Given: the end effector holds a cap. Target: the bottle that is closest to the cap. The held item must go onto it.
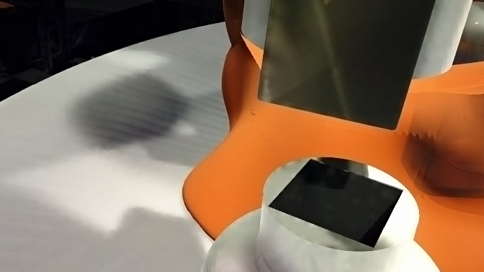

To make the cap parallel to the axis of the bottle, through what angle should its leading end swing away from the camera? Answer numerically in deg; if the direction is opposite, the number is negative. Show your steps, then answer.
If it were straight, the cap would be seen about 72° from end-on
It's seen about 75° from end-on
Its upper end leans 75 - 72 = 3° further from the camera, so its leading end points nearer to the camera
Answer: 3
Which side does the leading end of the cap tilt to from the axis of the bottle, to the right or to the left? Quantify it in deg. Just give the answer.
left, 3 deg
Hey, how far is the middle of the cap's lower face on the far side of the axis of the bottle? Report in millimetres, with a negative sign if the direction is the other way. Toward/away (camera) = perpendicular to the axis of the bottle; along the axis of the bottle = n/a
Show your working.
Leading end at [344, 40], bottle at [339, 197]
Gap along the axis ≈ 29.6 mm
Pushed straight on, it lands at [323, 170]
Its miss has a component of 23.7 px further from the camera
Scale that way ≈ 2.68 px/mm
Offset = 23.7 / 2.68 = 8.8 mm
Answer: 8.8
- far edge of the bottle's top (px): [345, 158]
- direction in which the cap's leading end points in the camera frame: [-0.11, 0.89, 0.45]
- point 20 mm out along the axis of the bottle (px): [355, 108]
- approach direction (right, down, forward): [-0.05, 0.88, 0.48]
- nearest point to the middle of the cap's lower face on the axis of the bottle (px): [364, 59]
